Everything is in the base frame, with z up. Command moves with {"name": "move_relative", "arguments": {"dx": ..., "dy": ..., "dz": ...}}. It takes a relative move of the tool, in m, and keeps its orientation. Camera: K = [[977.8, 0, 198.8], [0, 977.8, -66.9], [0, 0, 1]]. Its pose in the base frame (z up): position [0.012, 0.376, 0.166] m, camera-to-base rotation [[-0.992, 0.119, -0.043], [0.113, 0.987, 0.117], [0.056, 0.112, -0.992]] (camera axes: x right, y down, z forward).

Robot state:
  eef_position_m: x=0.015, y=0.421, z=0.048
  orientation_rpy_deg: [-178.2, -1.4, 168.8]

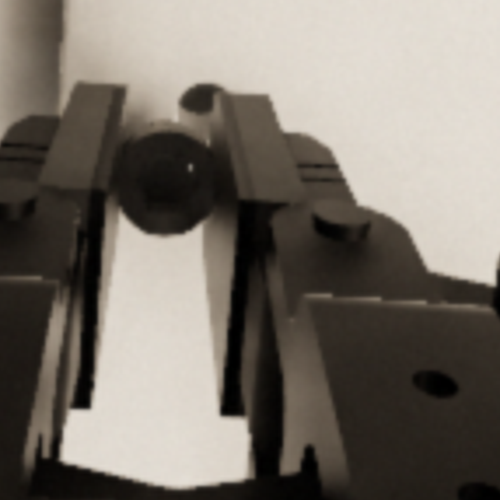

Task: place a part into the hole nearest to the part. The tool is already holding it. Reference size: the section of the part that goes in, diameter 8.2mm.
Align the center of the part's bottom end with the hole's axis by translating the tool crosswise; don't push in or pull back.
{"name": "move_relative", "arguments": {"dx": -0.007, "dy": -0.003, "dz": 0.000}}
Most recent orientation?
[-178.2, -1.4, 168.8]
